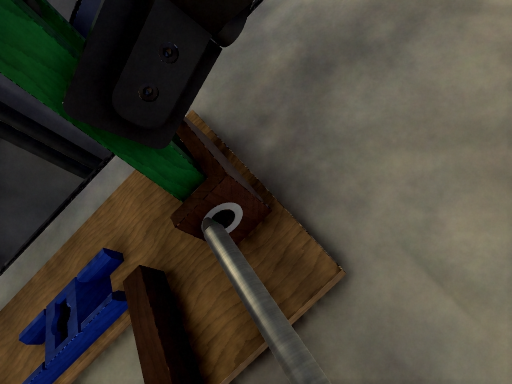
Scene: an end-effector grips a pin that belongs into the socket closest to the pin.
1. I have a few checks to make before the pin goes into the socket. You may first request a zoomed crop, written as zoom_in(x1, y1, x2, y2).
zoom_in(150, 180, 260, 290)
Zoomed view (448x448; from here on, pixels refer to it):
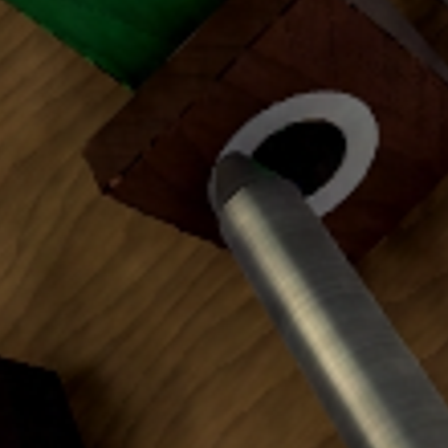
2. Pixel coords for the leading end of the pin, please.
[229, 163]
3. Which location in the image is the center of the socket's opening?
[295, 164]
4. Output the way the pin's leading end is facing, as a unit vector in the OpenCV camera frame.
[-0.52, -0.56, 0.64]
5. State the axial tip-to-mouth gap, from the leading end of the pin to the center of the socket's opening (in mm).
2 mm
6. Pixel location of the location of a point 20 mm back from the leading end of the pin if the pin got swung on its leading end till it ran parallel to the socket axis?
[310, 297]
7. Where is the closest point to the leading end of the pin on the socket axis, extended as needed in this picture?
[301, 173]
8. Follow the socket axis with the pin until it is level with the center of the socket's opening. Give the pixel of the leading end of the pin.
[223, 153]
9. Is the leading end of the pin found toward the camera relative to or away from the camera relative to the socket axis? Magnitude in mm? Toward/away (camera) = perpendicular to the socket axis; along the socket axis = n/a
toward, 8 mm
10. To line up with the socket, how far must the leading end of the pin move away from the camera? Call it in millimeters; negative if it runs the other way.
+8
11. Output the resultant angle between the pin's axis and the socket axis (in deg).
1°
